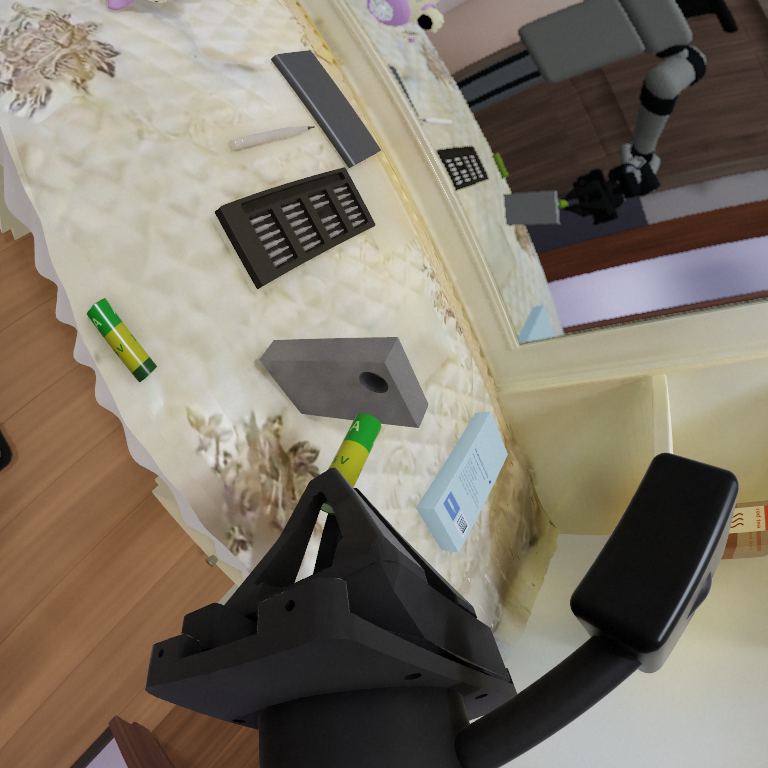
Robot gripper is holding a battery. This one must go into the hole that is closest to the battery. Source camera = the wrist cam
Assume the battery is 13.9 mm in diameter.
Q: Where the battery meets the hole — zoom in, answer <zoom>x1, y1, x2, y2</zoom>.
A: <zoom>300, 320, 490, 510</zoom>
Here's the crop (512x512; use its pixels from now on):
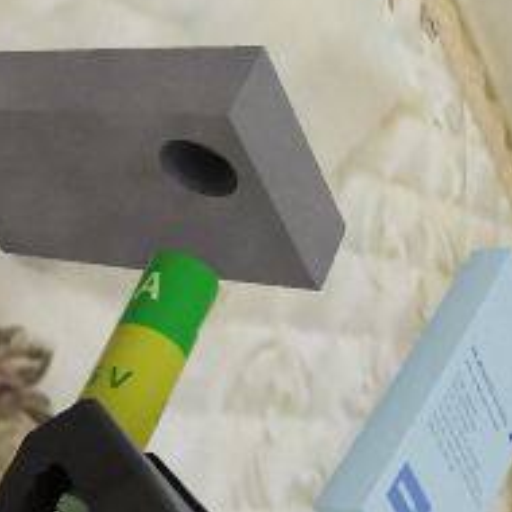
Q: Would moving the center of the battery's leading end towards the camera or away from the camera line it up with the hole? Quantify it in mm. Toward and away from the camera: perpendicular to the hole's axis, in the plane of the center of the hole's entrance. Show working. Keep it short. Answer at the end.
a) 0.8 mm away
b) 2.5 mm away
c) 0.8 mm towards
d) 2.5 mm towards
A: Leading end at (186, 271), hole at (198, 169)
Gap along the axis ≈ 22.6 mm
Pushed straight in, it lands at (232, 178)
Its miss has a component of 7.0 px towards the camera
Scale that way ≈ 2.79 px/mm
Offset = 7.0 / 2.79 = 2.5 mm
=> b
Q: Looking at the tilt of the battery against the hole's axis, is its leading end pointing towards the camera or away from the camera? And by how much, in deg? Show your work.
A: If it were straight, the battery would be seen about 62° from end-on
It's seen about 56° from end-on
Its back end leans 62 - 56 = 6° towards the camera, so its leading end points away from the camera
=> 6° away
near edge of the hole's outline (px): (208, 147)
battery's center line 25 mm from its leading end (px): (133, 380)
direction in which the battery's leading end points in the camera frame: [0.35, -0.69, 0.64]
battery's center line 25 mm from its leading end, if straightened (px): (130, 386)
